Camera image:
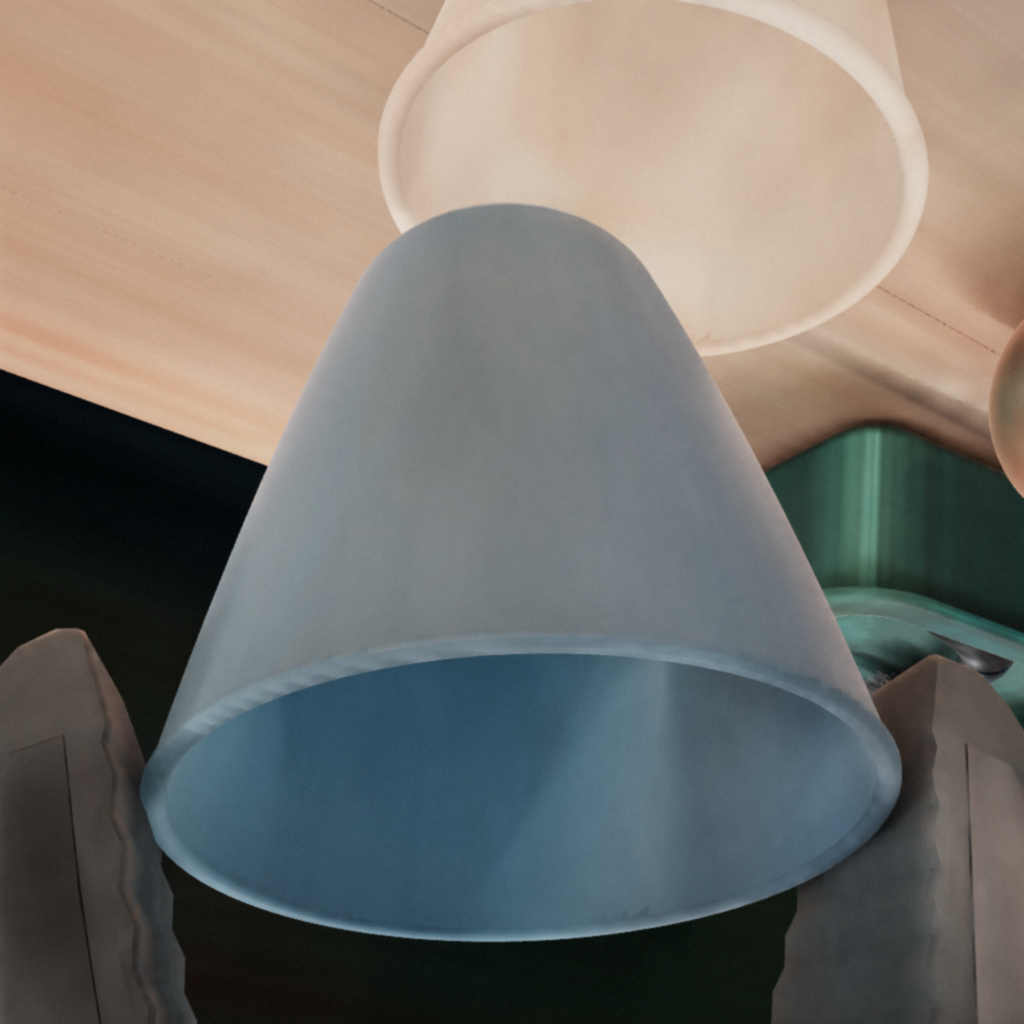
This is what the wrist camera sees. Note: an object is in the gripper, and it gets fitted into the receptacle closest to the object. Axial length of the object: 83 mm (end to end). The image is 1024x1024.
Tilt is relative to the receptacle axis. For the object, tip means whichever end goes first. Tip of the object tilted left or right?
Left

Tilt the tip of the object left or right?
Right

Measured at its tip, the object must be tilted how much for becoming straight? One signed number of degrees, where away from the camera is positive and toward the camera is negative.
-15°

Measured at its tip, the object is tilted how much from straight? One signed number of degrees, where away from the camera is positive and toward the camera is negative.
+15°

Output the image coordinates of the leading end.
[504, 325]

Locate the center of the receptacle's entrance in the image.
[638, 213]

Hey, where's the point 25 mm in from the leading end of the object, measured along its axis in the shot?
[508, 444]

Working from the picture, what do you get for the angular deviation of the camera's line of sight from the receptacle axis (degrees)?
50

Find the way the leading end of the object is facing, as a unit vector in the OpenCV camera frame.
[-0.03, -0.79, 0.61]

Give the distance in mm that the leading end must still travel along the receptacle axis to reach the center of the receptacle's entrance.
25.6 mm

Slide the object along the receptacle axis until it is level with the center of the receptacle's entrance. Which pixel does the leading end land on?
[530, 198]

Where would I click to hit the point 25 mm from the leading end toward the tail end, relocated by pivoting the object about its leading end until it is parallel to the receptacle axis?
[476, 465]

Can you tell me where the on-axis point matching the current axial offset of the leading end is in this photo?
[619, 342]
